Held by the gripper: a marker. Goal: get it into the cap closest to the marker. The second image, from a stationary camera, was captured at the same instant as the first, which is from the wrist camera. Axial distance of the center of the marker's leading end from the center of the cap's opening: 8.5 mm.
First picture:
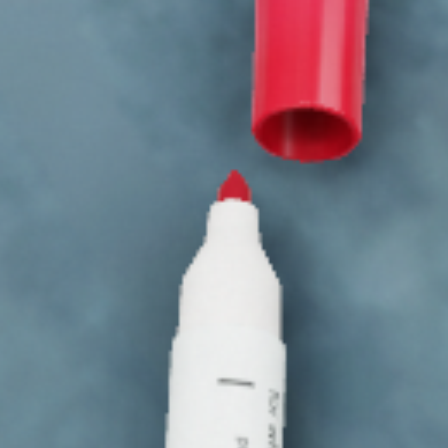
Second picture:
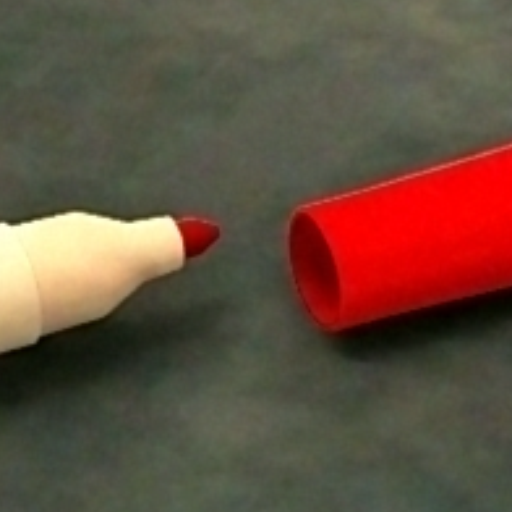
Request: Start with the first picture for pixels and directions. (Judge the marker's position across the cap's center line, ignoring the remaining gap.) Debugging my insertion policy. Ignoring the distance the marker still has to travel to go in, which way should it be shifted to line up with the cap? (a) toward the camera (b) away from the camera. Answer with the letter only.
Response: b
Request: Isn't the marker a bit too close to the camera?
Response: Yes
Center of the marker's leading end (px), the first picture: (235, 174)
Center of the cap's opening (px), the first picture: (306, 134)
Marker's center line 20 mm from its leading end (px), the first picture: (230, 304)
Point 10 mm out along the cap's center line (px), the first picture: (304, 195)
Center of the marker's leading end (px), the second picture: (217, 231)
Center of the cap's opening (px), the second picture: (314, 270)
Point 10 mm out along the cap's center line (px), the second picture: (239, 290)
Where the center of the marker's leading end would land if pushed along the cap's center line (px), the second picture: (280, 214)
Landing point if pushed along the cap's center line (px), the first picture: (238, 122)
